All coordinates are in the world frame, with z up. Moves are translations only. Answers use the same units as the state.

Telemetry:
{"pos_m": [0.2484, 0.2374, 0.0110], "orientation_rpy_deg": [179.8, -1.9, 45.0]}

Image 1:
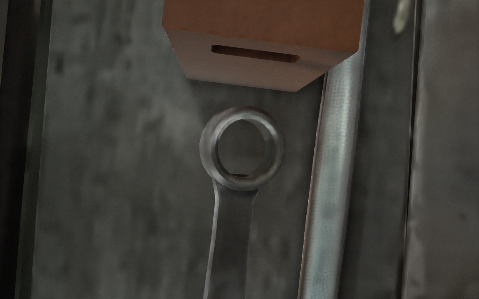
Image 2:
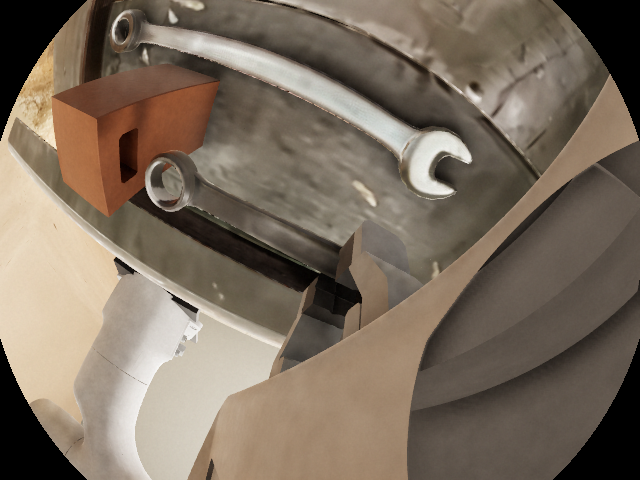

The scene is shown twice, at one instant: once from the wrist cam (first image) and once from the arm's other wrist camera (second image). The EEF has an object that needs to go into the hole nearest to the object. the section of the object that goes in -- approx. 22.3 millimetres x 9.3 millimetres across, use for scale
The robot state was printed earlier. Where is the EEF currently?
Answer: [0.2484, 0.2374, 0.0110]
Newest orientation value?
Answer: [179.8, -1.9, 45.0]
